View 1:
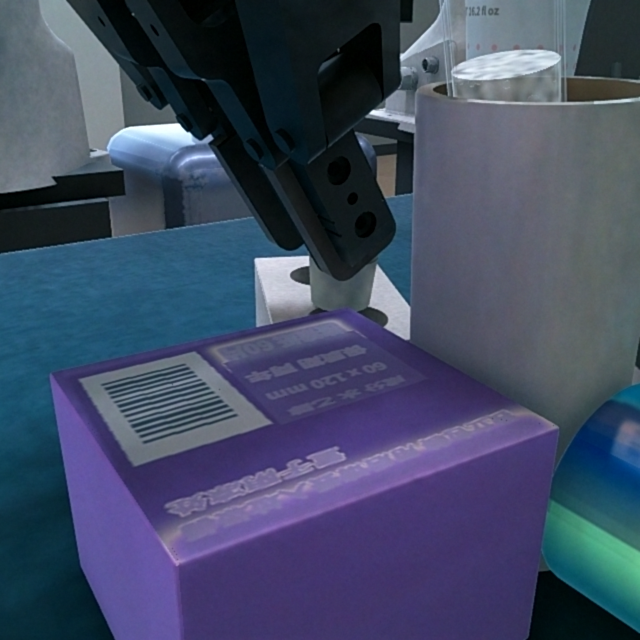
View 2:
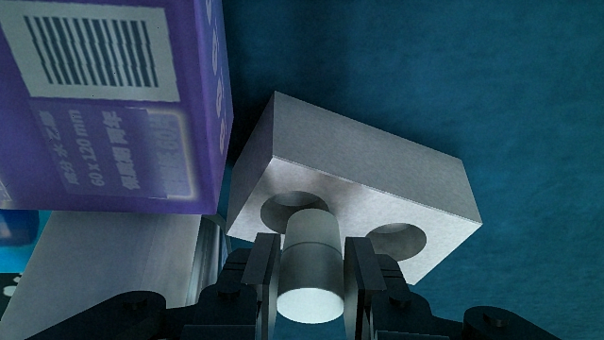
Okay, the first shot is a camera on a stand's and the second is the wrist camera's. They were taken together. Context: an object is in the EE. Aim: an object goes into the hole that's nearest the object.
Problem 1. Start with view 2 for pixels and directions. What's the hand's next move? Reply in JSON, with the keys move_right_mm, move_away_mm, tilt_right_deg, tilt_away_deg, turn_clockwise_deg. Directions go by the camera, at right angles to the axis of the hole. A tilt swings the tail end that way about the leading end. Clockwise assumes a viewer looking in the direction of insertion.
{"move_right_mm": -5.9, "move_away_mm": -1.9, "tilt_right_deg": 3, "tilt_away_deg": -1, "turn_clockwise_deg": 0}
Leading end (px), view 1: (340, 301)
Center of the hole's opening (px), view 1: (347, 318)
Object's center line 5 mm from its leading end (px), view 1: (341, 285)
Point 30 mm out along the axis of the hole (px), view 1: (349, 211)
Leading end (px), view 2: (313, 224)
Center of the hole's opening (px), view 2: (294, 214)
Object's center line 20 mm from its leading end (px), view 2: (311, 276)
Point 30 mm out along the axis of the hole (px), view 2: (295, 294)
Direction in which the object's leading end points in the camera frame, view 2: [0.04, -0.72, 0.69]
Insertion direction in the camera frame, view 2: [-0.02, -0.71, 0.70]
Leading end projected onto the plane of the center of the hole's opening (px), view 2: (312, 217)
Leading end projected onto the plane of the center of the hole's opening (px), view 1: (340, 310)
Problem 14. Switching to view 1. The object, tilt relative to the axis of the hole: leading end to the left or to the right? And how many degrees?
3° left
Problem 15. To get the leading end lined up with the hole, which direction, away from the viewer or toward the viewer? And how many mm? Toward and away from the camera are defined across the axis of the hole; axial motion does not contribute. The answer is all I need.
6 mm toward
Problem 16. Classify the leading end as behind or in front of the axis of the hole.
Behind
